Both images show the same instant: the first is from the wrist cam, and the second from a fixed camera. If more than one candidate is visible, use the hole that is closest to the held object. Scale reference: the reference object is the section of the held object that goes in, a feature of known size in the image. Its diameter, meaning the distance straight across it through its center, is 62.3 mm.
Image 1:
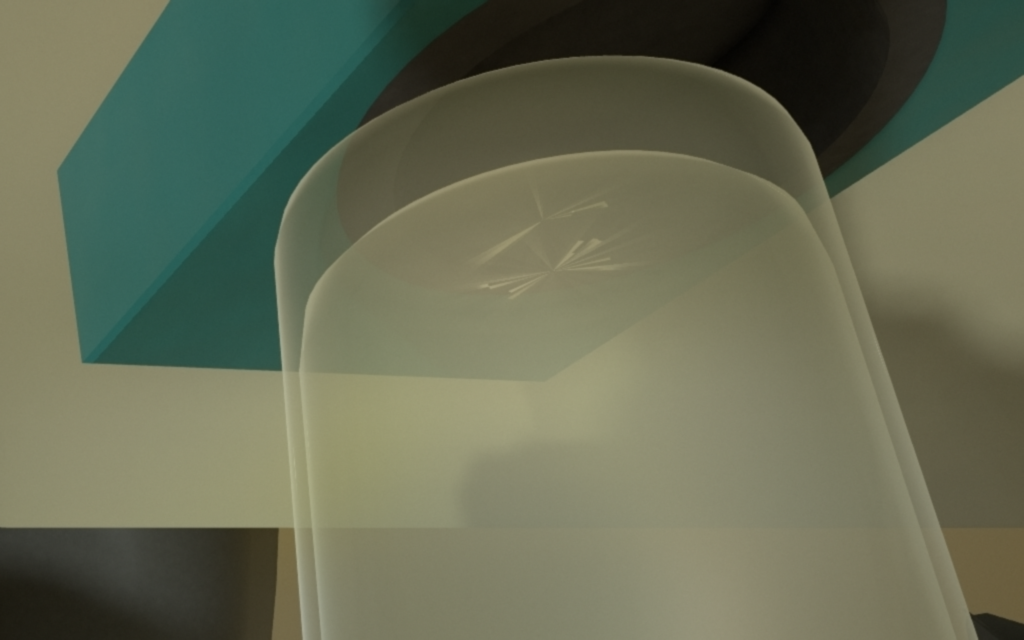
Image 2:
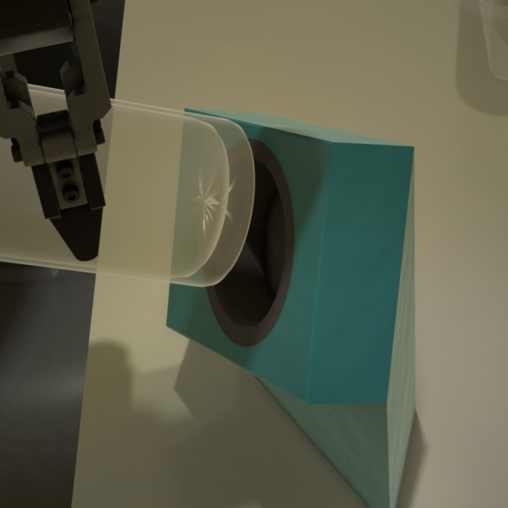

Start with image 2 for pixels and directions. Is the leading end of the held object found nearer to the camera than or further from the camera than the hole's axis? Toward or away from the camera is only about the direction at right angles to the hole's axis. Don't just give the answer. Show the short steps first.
Image 2: leading end at (223, 204), hole at (245, 242)
Image 1: leading end at (541, 211), hole at (641, 147)
Let g be the gap along the axis, d the offset away from image 2's camera, and s the offset downward in image 2
s ≈ -13.8 mm
In image 2 it looks 8.5 mm out along the axis: 0.9 g + 0.44 d + 0.01 s = 8.5
In image 1 it looks -13.6 mm across the axis (right is positive): -0.78 d + 0.63 s = -13.6
Solving: g = 6.5 mm, d = 6.3 mm
=> further

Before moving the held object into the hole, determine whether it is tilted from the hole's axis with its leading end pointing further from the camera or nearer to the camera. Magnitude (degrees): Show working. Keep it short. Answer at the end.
If it were straight, the held object would be seen about 65° from end-on
It's seen about 68° from end-on
Its tail end leans 68 - 65 = 3° further from the camera, so its leading end points nearer to the camera
=> nearer, 3°
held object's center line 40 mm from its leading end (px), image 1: (608, 545)
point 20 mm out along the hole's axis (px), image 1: (696, 287)
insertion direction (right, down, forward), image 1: [-0.27, -0.89, 0.38]
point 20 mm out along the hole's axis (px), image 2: (196, 241)
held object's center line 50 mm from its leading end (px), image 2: (95, 185)
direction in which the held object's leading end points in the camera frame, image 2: [0.91, 0.13, 0.40]
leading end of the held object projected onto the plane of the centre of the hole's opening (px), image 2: (239, 205)
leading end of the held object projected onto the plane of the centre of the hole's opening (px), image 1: (525, 165)

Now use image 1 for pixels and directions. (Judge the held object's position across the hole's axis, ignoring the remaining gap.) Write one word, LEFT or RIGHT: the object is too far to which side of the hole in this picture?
LEFT

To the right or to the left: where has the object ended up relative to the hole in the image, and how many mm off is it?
To the left, 14.0 mm
